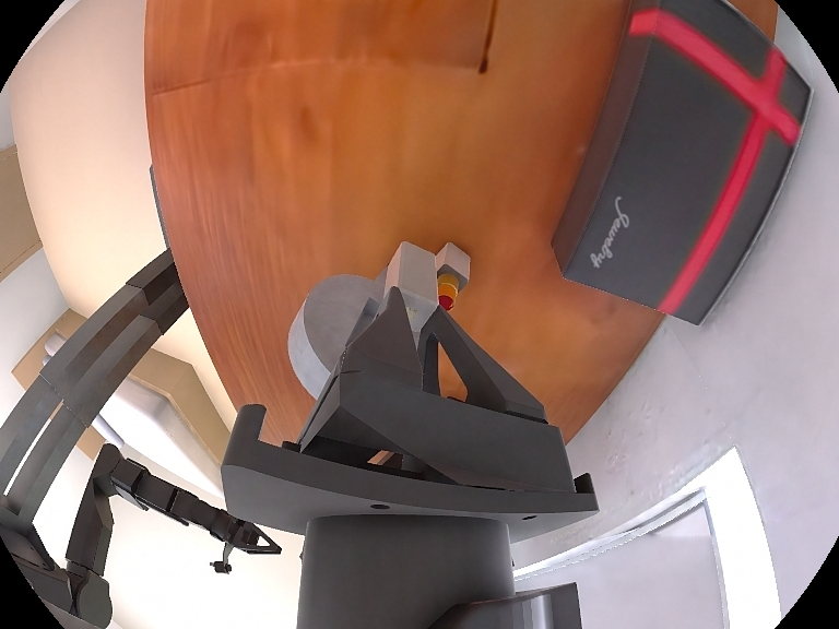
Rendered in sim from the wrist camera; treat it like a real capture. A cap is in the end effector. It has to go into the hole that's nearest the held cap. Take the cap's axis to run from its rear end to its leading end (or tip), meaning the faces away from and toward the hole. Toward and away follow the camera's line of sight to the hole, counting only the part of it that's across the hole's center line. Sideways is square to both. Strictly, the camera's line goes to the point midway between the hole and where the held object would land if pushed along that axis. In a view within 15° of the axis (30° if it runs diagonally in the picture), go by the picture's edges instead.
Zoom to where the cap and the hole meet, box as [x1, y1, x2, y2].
[280, 210, 440, 370]
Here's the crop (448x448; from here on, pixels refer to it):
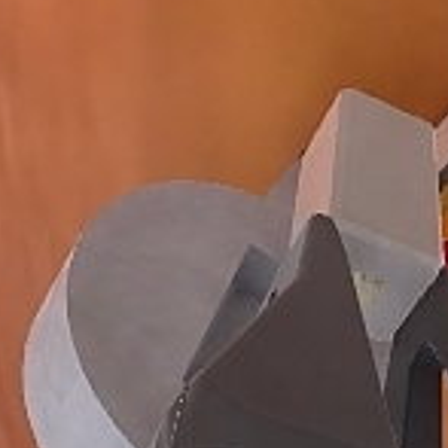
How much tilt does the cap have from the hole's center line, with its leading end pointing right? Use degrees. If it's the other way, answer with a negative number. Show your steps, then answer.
Leading end at (339, 249)
20 mm back along its center line: (388, 173)
If it were straight, that would be at (400, 182)
The difference has a component of 14.7 px left
At about 5.56 px/mm, that's 14.7 / 5.56 = 2.6 mm
Its rear end leans asin(2.6 / 20) = 7° that way, so its leading end points right
=> +7
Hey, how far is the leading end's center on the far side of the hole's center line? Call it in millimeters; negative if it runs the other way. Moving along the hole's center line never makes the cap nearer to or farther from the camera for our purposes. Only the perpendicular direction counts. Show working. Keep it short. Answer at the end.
Leading end at (339, 249), hole at (265, 338)
Gap along the axis ≈ 24.8 mm
Pushed straight in, it lands at (275, 322)
Its miss has a component of 18.7 px away from the camera
Scale that way ≈ 3.25 px/mm
Offset = 18.7 / 3.25 = 5.8 mm
=> +5.8
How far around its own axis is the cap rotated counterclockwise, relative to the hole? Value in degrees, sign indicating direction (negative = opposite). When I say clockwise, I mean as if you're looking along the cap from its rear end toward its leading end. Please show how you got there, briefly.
Across its leading end, its midline runs from (289, 229) to (388, 269)
Matched to the hole, that would run from (291, 223) to (387, 275)
So it's rolled about 10° counterclockwise
=> +10
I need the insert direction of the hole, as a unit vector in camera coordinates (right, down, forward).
[-0.58, 0.58, 0.58]
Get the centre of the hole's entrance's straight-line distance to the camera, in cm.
18.6 cm
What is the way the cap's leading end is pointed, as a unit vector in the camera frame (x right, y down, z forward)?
[-0.47, 0.66, 0.59]
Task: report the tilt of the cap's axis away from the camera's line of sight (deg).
54
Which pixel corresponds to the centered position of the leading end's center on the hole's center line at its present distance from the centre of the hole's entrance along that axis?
(330, 265)
